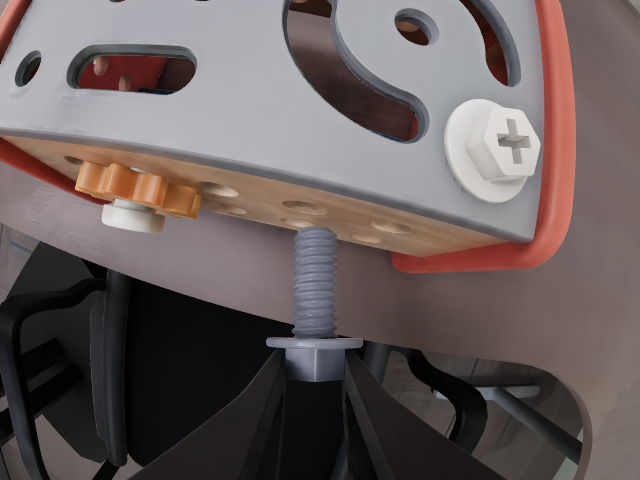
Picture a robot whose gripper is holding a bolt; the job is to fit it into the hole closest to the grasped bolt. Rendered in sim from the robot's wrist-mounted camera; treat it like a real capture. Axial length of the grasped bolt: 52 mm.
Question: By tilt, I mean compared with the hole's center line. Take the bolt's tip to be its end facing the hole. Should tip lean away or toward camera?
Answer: toward
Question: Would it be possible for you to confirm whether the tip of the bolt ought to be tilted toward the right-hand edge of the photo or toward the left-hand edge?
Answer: It ought to be tilted toward the right-hand edge.
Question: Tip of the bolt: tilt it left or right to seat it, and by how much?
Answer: Right by 10°
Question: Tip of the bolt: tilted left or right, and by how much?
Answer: Left by 10°
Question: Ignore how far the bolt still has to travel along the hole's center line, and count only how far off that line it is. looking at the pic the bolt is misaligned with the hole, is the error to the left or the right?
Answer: to the right
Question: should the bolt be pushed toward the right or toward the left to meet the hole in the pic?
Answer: toward the left
